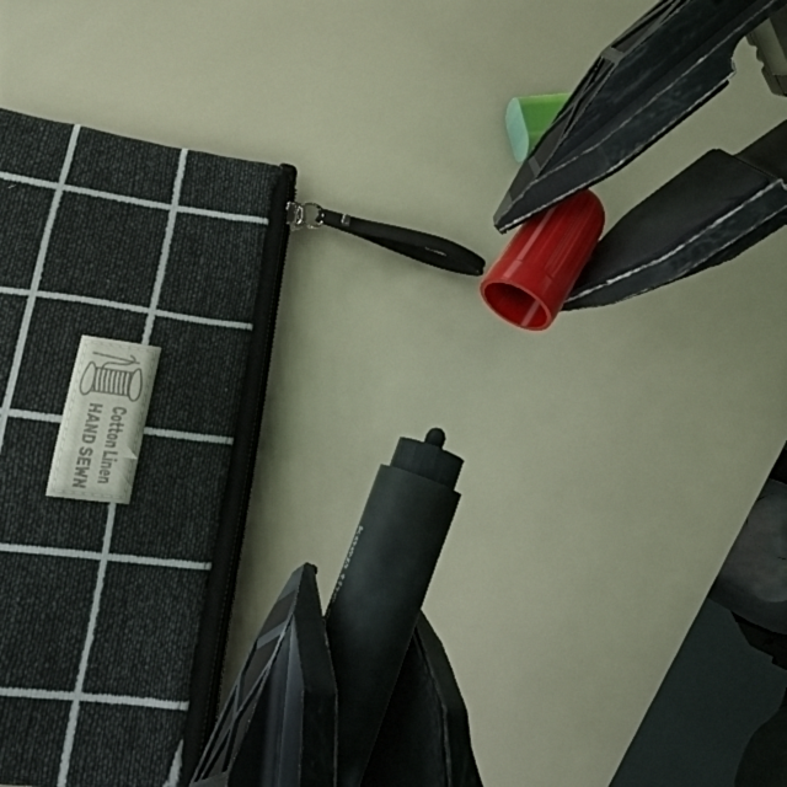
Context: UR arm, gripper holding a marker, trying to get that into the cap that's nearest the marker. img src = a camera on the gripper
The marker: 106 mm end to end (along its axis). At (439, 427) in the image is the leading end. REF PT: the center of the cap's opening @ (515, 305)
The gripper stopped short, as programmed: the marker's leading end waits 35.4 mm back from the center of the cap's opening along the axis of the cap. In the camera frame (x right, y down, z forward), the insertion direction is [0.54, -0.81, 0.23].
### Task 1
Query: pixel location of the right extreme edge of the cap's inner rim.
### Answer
(545, 323)
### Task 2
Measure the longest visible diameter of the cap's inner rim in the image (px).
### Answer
70
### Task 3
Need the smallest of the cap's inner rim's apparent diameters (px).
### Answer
33
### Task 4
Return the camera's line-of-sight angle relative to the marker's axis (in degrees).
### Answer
80
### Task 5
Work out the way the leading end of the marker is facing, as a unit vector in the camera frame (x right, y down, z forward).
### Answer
[0.35, -0.92, 0.19]
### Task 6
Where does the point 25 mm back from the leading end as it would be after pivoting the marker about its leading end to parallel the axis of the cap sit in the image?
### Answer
(378, 524)
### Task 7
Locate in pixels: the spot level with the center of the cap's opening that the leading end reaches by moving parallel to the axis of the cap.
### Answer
(516, 305)
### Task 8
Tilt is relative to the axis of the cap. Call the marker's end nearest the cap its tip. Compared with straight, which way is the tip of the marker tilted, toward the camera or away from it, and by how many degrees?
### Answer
Toward the camera, 3°
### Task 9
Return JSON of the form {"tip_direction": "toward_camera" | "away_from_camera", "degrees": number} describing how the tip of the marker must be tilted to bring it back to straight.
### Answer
{"tip_direction": "away_from_camera", "degrees": 3}
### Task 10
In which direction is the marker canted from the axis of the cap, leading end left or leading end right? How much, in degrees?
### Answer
12° left
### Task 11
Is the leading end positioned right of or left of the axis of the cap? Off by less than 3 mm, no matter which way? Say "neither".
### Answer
neither
